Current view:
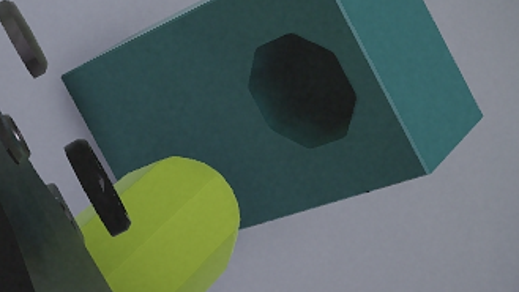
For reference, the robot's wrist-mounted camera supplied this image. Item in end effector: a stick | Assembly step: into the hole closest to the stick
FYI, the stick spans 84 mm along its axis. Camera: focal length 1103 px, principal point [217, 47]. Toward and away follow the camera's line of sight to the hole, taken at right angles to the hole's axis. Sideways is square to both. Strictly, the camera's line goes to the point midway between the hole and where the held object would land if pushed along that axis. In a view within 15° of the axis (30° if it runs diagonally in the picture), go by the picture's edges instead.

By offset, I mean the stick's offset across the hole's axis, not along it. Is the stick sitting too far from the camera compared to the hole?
Yes
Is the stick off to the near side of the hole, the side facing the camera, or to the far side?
far
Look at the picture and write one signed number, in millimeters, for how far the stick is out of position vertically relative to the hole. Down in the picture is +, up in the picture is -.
+3.3 mm
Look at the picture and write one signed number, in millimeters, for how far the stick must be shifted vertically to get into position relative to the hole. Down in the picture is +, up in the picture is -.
-3.3 mm
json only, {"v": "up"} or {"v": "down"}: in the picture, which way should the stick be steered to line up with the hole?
{"v": "up"}
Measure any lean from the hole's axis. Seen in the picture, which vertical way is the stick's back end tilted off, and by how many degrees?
Down, 2.9°
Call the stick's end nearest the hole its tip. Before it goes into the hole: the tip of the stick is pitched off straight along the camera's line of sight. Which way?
Away from the lens
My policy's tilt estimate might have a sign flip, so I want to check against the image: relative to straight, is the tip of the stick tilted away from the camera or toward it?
The tip is tilted away from the camera.
